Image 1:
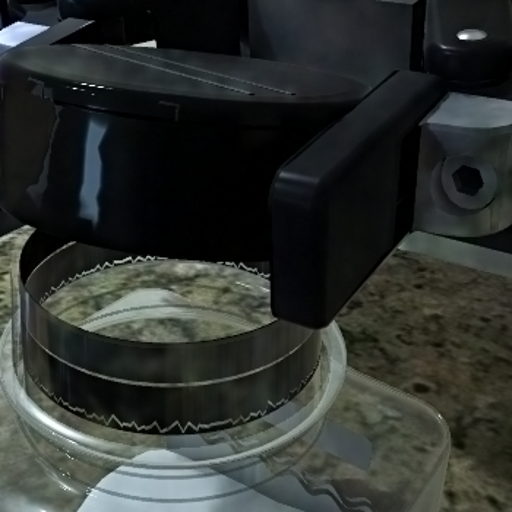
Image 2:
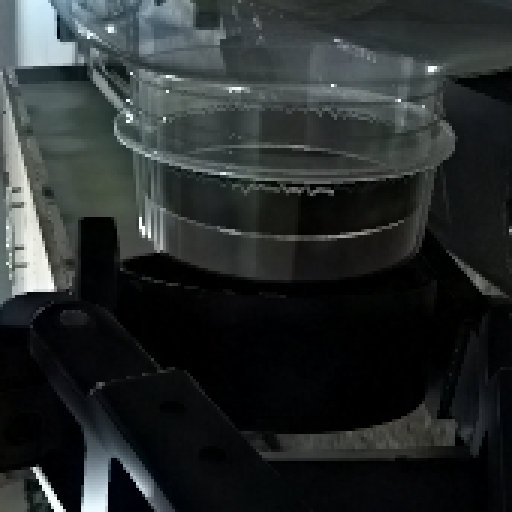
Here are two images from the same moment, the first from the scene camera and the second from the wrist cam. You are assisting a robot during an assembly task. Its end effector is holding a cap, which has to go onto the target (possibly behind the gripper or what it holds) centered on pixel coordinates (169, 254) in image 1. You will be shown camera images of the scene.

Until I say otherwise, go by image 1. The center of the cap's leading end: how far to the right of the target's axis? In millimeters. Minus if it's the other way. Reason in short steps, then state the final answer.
Leading end at (173, 206), target at (169, 254)
Gap along the axis ≈ 7.1 mm
Pushed straight on, it lands at (173, 246)
Its miss has a component of 4.1 px right
Scale that way ≈ 6.53 px/mm
Offset = 4.1 / 6.53 = 0.6 mm
Final answer: 0.6
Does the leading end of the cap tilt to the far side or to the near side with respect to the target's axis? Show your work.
If it were straight, the cap would be seen about 62° from end-on
It's seen about 76° from end-on
Its back end leans 76 - 62 = 14° to the far side, so its leading end points to the near side
Final answer: near side
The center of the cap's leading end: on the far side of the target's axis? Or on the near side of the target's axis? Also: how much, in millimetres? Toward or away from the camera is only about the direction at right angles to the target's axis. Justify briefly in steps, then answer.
Image 1: leading end at (173, 206), target at (169, 254)
Image 2: leading end at (275, 269), target at (280, 224)
Let g be the gap along the axis, d the offset away from image 1's camera, and s the offset to the right in image 1
s ≈ 0.6 mm
In image 1 it looks 7.3 mm out along the axis: 0.86 g + 0.52 d = 7.3
In image 2 it looks -0.3 mm across the axis (right is positive): -0.37 d + 0.93 s = -0.3
Solving: g = 7.1 mm, d = 2.3 mm
Final answer: far side, 2.3 mm
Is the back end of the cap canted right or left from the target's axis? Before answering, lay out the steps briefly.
Leading end at (173, 206)
20 mm back along its center line: (187, 72)
If it were straight, that would be at (172, 80)
The difference has a component of 15.5 px right
At about 7.03 px/mm, that's 15.5 / 7.03 = 2.2 mm
Its back end leans asin(2.2 / 20) = 6° that way, so its leading end points left
Final answer: right
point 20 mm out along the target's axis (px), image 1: (168, 134)
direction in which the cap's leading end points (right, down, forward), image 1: [-0.09, 0.94, 0.32]
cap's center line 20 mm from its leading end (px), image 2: (268, 382)
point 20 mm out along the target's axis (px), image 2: (273, 330)
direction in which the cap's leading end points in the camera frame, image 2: [0.03, -1.00, -0.06]
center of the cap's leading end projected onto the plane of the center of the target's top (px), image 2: (277, 229)
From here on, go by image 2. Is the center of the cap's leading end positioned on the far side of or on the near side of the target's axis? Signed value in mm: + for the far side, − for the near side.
-2.5
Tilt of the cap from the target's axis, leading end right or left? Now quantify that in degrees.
left, 1°
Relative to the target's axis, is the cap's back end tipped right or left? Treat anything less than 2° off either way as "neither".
neither
